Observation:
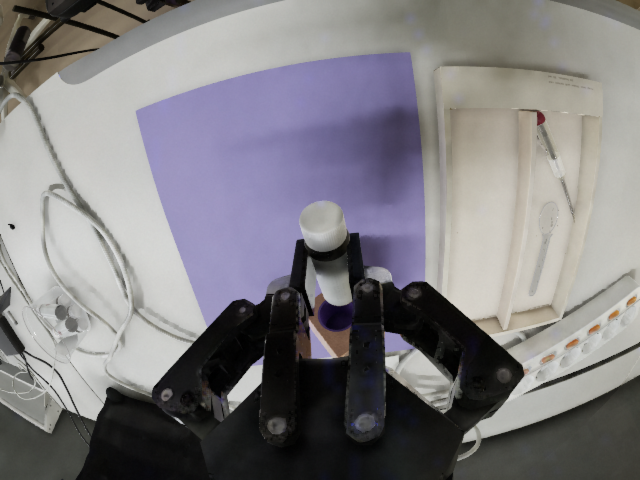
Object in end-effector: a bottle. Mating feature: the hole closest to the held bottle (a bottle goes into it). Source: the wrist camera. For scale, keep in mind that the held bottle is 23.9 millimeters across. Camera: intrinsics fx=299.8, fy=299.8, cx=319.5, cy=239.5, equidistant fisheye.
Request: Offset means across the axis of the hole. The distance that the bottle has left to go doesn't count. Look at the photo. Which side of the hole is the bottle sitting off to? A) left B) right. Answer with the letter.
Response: B
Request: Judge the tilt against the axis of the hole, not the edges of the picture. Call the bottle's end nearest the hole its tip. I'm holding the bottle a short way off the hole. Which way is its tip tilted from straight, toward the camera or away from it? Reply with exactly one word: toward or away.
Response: away
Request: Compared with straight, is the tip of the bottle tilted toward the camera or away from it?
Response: The tip is tilted 2.9° away from the camera.
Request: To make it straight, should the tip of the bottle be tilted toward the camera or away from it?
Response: The tip should be tilted 2.9° toward the camera.
